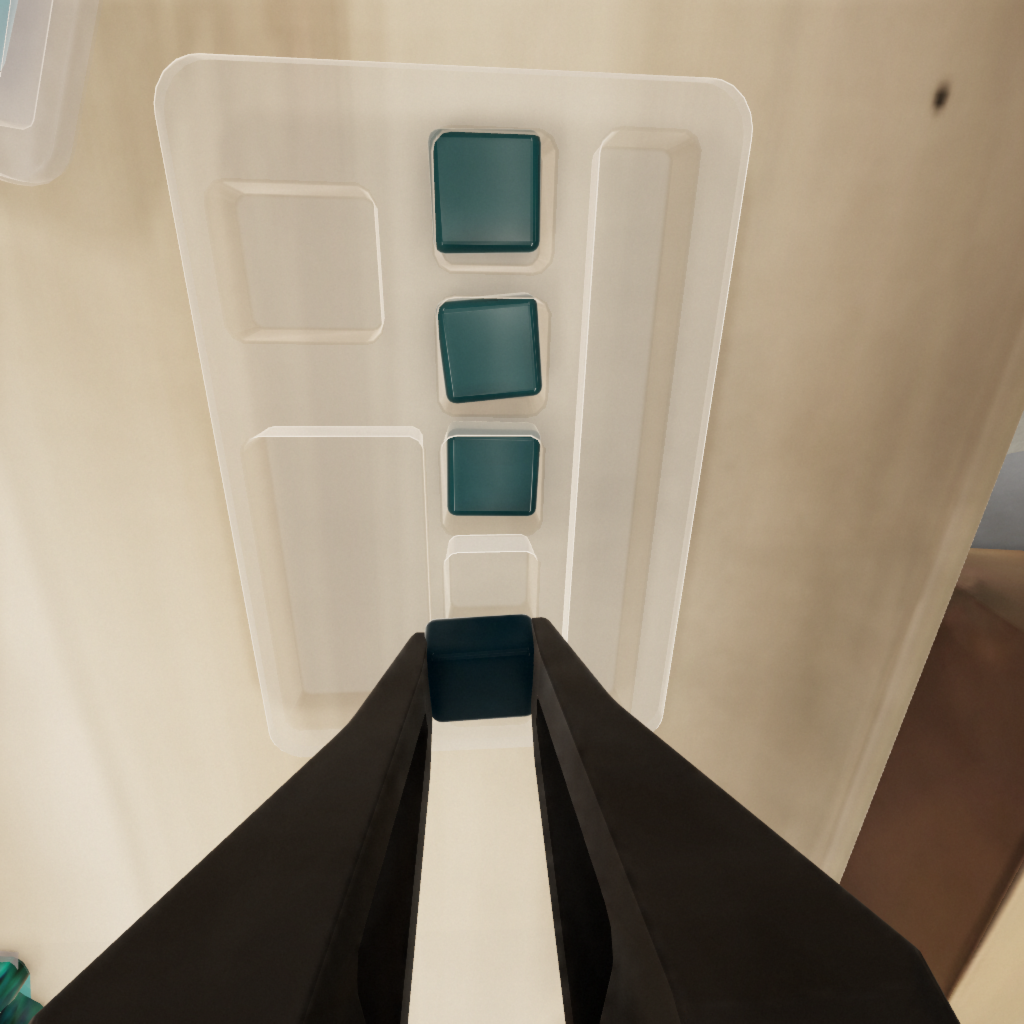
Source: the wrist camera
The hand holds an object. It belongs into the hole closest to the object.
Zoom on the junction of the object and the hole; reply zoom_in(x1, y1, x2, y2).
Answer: zoom_in(340, 450, 610, 720)
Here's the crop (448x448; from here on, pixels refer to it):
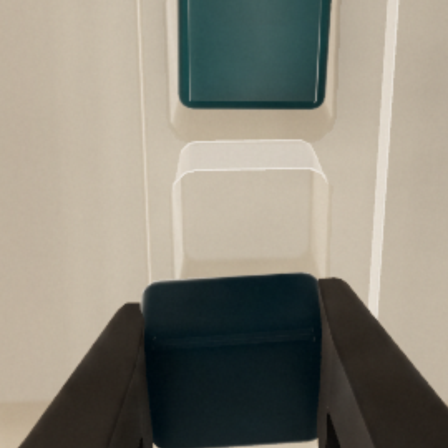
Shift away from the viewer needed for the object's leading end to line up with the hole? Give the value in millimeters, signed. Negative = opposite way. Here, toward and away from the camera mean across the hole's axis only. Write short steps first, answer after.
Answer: Leading end at (233, 330), hole at (251, 243)
Gap along the axis ≈ 23.8 mm
Pushed straight in, it lands at (228, 228)
Its miss has a component of 16.9 px toward the viewer
Scale that way ≈ 6.08 px/mm
Offset = 16.9 / 6.08 = 2.8 mm
Answer: 2.8
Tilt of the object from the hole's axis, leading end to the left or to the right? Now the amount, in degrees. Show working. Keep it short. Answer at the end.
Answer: Leading end at (233, 330)
10 mm back along its center line: (236, 398)
If it were straight, that would be at (236, 385)
The difference has a component of 1.2 px to the left
At about 9.07 px/mm, that's 1.2 / 9.07 = 0.1 mm
Its tail end leans asin(0.1 / 10) = 1° that way, so its leading end points to the right
Answer: 1° right
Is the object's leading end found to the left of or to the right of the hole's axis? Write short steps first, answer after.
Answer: Leading end at (233, 330), hole at (251, 243)
Gap along the axis ≈ 23.8 mm
Pushed straight in, it lands at (228, 228)
Its miss has a component of 21.8 px to the left
Scale that way ≈ 7.05 px/mm
Offset = 21.8 / 7.05 = 3.1 mm
Answer: left
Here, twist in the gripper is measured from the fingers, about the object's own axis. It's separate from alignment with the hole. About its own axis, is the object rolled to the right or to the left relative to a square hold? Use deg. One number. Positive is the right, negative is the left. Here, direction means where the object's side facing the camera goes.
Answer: -1
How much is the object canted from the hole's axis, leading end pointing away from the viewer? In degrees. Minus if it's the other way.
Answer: -11
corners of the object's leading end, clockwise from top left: (141, 274), (319, 263), (316, 380), (155, 390)
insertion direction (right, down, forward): [-0.08, -0.40, 0.91]
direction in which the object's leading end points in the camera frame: [-0.08, -0.57, 0.82]
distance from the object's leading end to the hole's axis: 4.2 mm
